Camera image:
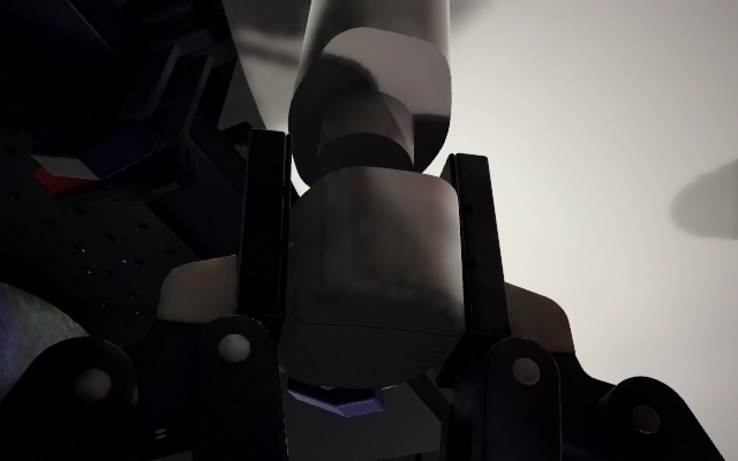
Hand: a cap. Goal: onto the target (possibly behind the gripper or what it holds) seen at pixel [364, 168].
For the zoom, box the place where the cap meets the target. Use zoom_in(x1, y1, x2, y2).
zoom_in(190, 70, 550, 430)
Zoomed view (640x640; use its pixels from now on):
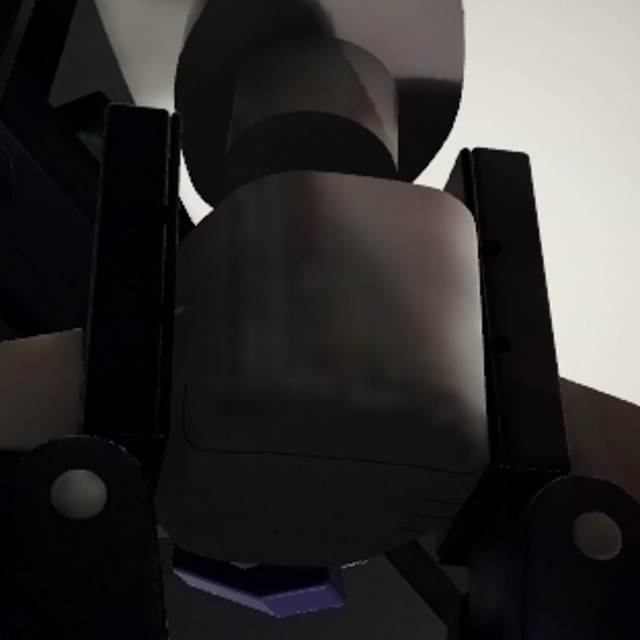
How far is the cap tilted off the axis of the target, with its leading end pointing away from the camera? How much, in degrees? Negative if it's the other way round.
-10
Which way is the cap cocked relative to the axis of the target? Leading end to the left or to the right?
left
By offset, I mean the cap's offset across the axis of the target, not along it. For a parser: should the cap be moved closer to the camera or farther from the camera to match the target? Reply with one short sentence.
It should be moved closer to the camera.
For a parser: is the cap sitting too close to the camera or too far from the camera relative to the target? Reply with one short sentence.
It is too far from the camera.
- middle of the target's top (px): (310, 174)
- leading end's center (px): (312, 296)
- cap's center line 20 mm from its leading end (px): (312, 485)
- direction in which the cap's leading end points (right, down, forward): [0.00, -0.88, 0.48]
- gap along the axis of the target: 0.014 m
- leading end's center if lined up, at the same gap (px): (303, 278)
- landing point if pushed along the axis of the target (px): (319, 192)
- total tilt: 11°
